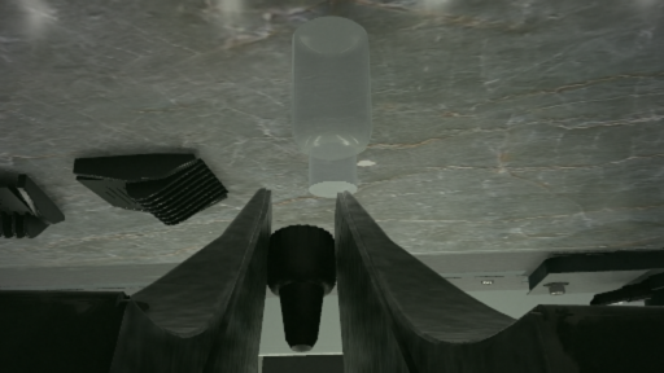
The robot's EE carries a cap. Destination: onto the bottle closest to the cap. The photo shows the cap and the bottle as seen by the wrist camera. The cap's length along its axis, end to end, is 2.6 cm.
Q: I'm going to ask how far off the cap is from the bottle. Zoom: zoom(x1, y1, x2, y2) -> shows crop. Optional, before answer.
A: zoom(170, 83, 460, 373)
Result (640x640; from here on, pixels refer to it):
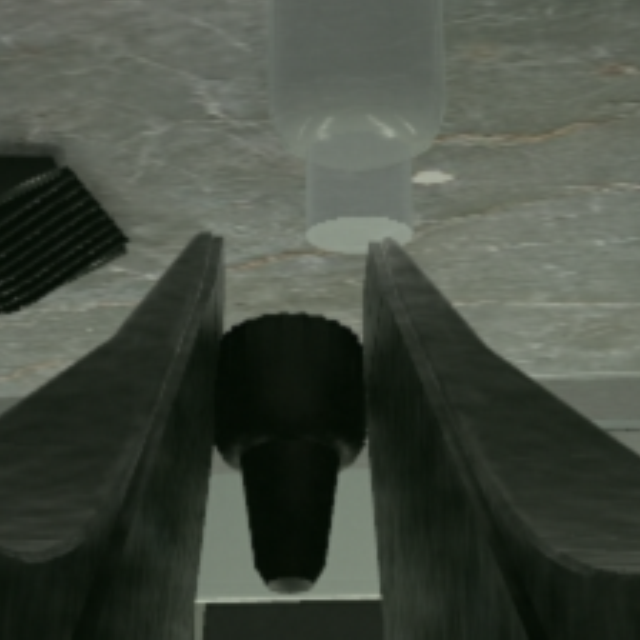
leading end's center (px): [290, 348]
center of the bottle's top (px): [359, 235]
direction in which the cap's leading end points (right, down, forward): [-0.03, -0.83, 0.56]
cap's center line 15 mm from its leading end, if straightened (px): [289, 492]
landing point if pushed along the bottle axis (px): [290, 231]
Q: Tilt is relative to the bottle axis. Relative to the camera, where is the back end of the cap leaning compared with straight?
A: Toward the camera
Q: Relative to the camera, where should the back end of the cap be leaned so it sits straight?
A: Away from the camera
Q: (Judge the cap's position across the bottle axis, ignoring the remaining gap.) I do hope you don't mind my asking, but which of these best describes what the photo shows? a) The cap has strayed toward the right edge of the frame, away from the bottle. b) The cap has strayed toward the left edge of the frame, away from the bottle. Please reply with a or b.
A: b
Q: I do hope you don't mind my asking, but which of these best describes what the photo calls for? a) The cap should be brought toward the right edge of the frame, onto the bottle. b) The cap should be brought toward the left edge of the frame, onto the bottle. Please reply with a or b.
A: a
